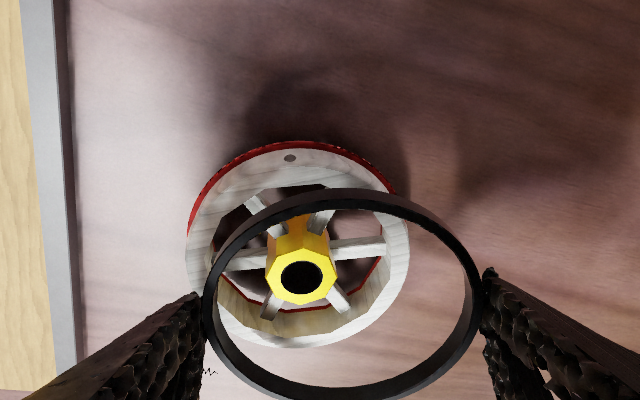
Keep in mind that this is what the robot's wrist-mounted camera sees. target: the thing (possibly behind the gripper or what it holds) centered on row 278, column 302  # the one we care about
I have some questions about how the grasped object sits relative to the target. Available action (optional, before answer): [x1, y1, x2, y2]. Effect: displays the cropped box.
[160, 30, 530, 400]
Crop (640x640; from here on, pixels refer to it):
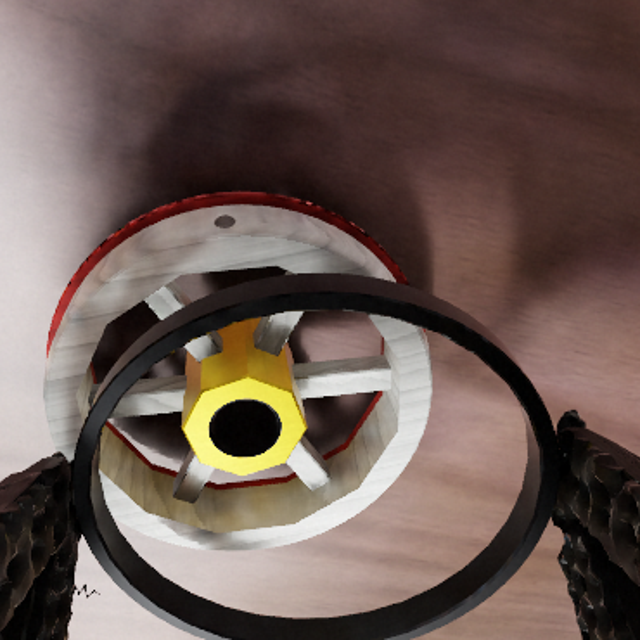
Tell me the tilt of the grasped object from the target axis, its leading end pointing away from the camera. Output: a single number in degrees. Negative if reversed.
-1
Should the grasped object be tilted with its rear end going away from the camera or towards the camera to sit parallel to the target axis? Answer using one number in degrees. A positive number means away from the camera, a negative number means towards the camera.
-1
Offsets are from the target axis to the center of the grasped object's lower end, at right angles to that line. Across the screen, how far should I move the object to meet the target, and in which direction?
10 mm to the left
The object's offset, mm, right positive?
10 mm
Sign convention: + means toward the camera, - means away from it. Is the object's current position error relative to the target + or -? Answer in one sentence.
The error is -.
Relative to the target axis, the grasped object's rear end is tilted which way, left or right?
left
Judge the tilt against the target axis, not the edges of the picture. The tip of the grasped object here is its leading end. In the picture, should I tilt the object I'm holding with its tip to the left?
Yes
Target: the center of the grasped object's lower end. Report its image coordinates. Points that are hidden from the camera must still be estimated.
[313, 478]
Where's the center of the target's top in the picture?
[245, 429]
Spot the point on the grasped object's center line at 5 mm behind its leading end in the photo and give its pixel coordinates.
[315, 502]
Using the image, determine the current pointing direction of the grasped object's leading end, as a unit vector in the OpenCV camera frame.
[-0.01, -0.46, 0.89]
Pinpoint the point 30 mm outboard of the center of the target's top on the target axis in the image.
[257, 588]
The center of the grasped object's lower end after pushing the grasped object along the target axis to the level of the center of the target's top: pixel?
[307, 450]
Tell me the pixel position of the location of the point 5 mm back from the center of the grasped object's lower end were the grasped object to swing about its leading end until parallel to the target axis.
[317, 501]
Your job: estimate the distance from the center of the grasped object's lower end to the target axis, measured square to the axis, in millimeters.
11
